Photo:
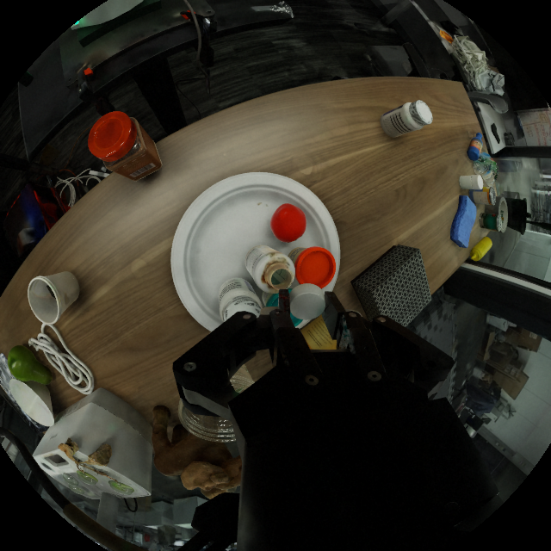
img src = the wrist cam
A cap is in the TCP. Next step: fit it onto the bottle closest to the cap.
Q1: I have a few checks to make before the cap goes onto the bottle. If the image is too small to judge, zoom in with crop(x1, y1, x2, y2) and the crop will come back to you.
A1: crop(240, 240, 340, 340)
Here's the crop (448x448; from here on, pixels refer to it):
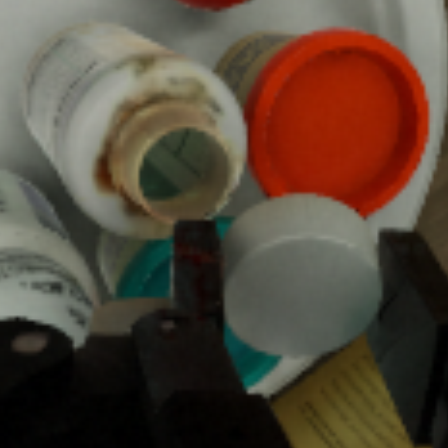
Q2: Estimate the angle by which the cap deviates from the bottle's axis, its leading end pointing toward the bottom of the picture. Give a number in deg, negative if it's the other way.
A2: -18
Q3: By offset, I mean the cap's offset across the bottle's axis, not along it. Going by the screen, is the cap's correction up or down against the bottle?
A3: The correction is up on the screen.
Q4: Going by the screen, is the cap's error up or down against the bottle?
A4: The error is down on the screen.
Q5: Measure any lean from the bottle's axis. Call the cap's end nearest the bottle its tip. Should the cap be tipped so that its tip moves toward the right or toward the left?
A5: Its tip should move toward the left.
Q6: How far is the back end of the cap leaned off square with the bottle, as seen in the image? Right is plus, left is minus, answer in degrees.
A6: -15°
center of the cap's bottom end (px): (296, 257)
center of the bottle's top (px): (185, 174)
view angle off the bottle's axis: 22 degrees
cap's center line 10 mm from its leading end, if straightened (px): (319, 278)
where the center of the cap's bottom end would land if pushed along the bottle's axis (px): (227, 197)
